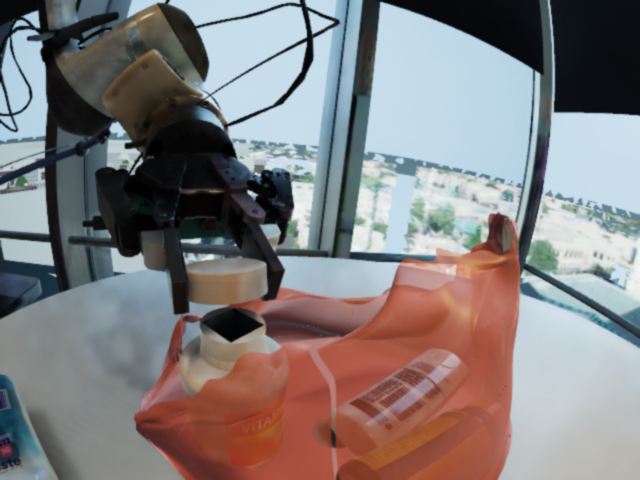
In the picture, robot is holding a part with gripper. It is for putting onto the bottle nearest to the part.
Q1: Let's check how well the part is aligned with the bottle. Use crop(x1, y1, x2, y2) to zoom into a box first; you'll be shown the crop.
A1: crop(180, 240, 300, 360)
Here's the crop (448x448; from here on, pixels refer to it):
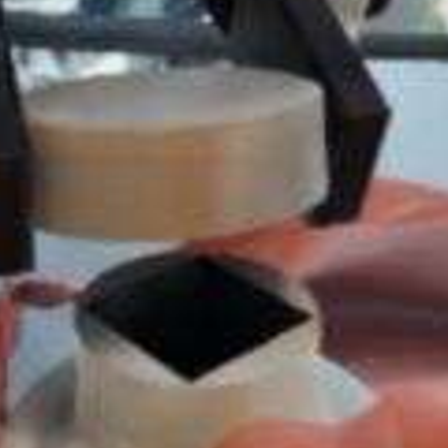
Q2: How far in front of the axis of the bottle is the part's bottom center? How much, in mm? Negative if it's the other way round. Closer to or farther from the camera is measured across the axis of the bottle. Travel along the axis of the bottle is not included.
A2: -6.3
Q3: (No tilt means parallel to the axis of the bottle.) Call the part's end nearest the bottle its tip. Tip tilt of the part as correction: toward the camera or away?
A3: As correction, the tip should be tilted 11.9° away from the camera.
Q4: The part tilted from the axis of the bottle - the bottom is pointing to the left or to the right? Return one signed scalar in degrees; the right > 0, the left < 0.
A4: 4.6
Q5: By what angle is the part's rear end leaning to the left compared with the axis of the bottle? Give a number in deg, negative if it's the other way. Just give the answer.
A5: 4.6
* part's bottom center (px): (170, 194)
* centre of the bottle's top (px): (196, 312)
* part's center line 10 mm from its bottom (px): (164, 114)
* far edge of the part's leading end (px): (174, 157)
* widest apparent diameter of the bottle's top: 247 px
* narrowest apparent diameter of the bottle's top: 136 px
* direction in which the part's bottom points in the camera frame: [0.02, 1.00, 0.10]
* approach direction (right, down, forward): [-0.12, 0.96, 0.27]
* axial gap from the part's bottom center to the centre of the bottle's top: 13.3 mm
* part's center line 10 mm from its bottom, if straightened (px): (170, 119)
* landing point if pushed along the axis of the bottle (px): (171, 285)
